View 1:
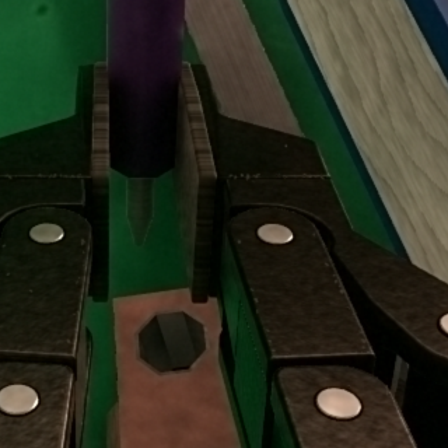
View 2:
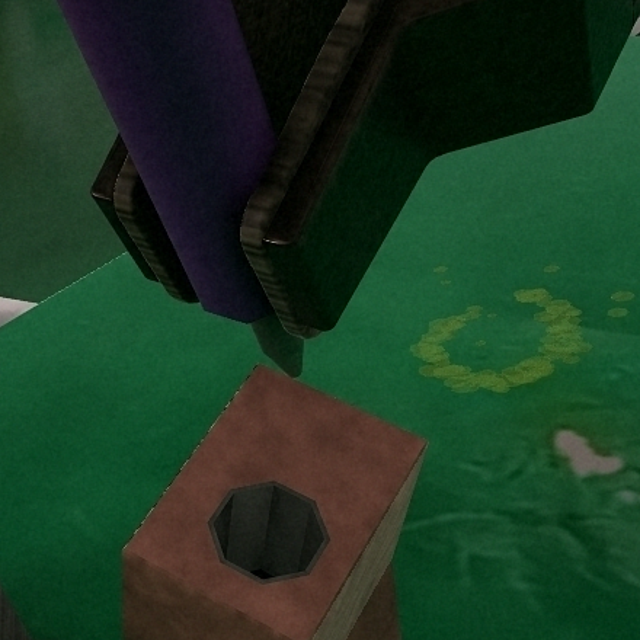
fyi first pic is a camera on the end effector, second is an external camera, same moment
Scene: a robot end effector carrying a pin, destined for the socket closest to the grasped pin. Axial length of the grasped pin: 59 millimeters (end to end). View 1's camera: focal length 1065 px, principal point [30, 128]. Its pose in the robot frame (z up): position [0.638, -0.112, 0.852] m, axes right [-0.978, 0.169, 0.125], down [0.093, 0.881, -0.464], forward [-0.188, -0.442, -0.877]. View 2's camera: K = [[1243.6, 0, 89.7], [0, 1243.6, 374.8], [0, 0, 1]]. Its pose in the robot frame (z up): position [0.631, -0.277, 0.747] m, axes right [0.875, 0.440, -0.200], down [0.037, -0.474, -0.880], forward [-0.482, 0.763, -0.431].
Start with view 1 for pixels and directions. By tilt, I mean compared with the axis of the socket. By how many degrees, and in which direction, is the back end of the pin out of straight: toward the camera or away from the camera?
12°, away from the camera
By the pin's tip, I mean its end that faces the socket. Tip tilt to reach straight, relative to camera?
12° away from the camera.
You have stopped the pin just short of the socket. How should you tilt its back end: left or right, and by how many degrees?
Left, 15°
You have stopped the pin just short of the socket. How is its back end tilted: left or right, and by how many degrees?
Right, 15°
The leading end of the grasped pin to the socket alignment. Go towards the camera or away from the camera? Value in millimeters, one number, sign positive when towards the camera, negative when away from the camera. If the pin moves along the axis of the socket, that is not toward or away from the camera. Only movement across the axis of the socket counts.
0.4
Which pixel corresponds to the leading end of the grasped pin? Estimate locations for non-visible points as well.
[139, 243]
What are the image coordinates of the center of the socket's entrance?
[171, 341]
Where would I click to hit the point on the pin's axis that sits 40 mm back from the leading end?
[144, 32]
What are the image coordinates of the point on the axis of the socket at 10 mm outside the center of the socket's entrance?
[162, 313]
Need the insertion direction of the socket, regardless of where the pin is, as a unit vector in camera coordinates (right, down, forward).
[0.26, 0.66, 0.71]
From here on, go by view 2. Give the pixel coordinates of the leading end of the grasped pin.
[294, 371]
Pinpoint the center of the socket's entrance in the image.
[268, 531]
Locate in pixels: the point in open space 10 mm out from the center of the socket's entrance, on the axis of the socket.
[275, 485]
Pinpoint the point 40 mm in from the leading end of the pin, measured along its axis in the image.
[184, 98]
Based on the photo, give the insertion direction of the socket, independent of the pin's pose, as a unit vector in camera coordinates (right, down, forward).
[0.03, 0.63, 0.78]
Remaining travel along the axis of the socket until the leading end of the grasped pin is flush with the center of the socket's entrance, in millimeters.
31.5 mm
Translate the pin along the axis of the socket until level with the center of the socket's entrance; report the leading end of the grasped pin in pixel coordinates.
[268, 534]
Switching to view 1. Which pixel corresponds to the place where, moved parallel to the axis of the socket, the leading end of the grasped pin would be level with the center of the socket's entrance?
[170, 339]
